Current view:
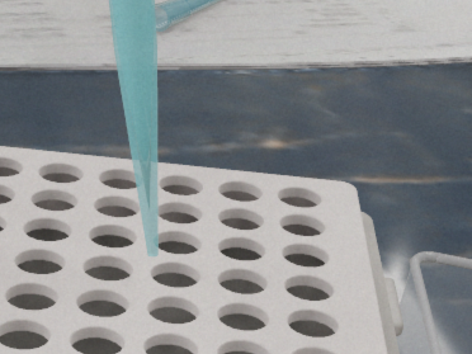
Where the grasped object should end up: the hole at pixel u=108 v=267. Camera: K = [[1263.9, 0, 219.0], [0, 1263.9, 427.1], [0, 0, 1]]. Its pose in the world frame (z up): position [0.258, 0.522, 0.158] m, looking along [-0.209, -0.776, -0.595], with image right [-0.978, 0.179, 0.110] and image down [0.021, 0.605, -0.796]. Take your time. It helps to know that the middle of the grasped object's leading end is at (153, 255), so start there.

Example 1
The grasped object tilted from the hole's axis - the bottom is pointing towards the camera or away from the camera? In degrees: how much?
towards, 9.4°

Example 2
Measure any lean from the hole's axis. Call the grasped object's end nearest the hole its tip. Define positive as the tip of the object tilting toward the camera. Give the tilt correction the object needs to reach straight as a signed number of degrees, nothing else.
-9.4

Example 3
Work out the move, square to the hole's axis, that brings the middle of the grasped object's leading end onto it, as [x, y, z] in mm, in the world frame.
[6.3, -3.3, 0.0]

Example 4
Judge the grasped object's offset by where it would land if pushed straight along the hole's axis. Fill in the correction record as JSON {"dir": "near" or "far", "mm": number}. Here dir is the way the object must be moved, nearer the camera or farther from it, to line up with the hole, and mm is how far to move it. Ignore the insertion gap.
{"dir": "far", "mm": 2.2}

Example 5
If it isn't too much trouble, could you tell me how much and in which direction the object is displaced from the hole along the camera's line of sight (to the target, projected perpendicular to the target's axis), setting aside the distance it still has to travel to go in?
2.2 mm toward the camera

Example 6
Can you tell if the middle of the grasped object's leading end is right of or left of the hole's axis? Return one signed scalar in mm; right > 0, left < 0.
6.8

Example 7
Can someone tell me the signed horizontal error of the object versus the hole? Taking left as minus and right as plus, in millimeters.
+6.8 mm
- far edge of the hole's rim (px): (109, 255)

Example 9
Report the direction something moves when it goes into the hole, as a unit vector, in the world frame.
[0.00, 0.00, -1.00]

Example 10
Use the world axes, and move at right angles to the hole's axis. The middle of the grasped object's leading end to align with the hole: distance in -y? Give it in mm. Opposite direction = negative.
3.3
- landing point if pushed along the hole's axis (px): (150, 278)
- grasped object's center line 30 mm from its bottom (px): (136, 55)

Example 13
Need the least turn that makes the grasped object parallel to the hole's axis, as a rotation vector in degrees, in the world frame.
[-11, -8, 0]

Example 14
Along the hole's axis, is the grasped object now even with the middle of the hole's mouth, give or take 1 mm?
no
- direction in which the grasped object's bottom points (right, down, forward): [0.05, 0.88, 0.46]
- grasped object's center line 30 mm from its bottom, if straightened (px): (170, 66)
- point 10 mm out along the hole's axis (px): (111, 210)
